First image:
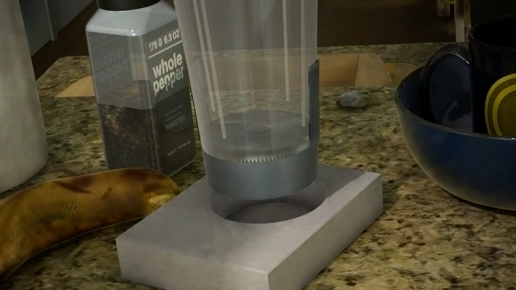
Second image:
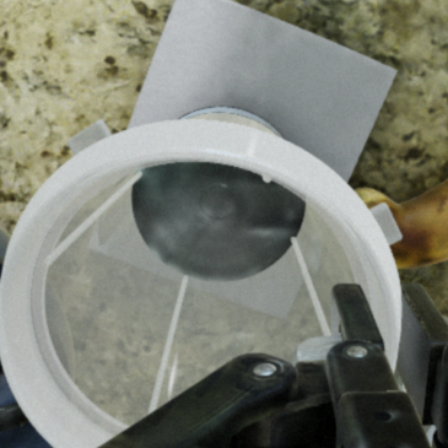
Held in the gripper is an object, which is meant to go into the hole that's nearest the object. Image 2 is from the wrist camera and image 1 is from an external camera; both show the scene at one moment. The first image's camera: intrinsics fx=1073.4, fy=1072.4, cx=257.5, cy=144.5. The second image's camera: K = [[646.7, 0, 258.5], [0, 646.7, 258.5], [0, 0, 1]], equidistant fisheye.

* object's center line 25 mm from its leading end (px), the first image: (259, 140)
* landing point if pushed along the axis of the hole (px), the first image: (265, 199)
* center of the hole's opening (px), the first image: (267, 196)
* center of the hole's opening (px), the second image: (221, 183)
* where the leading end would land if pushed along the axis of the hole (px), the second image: (222, 174)
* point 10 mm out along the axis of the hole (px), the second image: (220, 188)
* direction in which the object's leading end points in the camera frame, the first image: [0.09, 0.92, 0.38]
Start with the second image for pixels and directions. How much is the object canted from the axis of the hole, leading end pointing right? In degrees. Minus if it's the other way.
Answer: 0
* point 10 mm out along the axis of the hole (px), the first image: (266, 182)
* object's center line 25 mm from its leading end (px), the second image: (219, 196)
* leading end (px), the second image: (221, 181)
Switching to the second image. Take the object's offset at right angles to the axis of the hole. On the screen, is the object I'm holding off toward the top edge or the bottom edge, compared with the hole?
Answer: top
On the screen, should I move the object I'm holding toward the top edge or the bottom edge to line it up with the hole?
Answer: bottom
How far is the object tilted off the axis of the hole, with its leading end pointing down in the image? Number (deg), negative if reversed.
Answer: -1
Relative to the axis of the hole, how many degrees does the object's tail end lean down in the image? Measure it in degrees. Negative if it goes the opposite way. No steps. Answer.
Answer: 1
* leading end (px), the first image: (263, 176)
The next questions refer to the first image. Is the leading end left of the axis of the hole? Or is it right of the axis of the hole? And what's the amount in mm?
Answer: 2 mm left
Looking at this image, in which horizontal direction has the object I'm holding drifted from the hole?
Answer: To the left.
